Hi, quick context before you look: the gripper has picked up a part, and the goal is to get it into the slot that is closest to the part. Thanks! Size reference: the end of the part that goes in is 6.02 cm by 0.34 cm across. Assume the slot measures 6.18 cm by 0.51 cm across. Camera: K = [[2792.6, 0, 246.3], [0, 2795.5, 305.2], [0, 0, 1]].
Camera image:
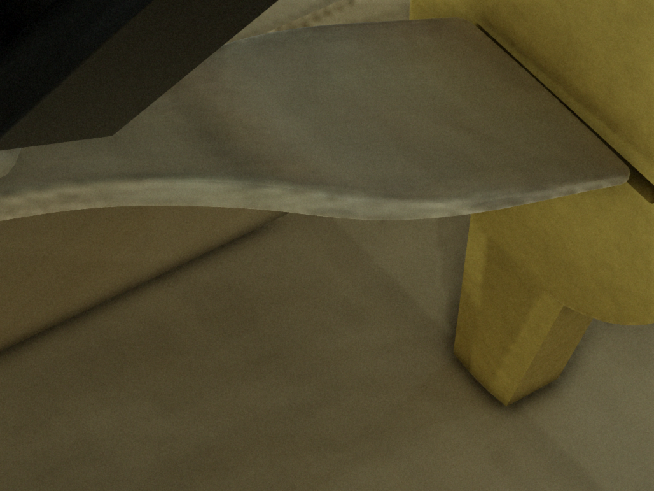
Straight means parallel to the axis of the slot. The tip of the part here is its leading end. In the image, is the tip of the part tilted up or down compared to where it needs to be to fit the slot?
down
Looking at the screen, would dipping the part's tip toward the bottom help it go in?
No
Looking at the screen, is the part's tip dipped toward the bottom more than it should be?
Yes
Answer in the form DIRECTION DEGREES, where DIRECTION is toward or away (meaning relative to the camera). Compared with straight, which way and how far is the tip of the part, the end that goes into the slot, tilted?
away 11
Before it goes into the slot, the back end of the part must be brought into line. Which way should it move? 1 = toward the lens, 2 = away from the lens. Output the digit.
2
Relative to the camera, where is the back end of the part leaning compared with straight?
Toward the camera
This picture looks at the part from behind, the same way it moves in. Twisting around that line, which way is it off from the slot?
Counterclockwise.
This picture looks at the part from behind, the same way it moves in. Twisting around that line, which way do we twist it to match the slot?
Clockwise.
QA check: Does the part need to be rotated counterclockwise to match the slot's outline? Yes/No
No
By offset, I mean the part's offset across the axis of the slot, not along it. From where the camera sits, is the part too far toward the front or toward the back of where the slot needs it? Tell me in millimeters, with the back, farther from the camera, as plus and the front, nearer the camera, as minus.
-6.7 mm
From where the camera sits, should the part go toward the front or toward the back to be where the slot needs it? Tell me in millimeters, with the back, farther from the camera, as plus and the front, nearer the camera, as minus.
+6.7 mm
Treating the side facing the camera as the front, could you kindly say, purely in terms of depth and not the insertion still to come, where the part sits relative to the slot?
In front of it
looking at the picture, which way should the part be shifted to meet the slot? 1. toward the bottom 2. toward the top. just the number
1
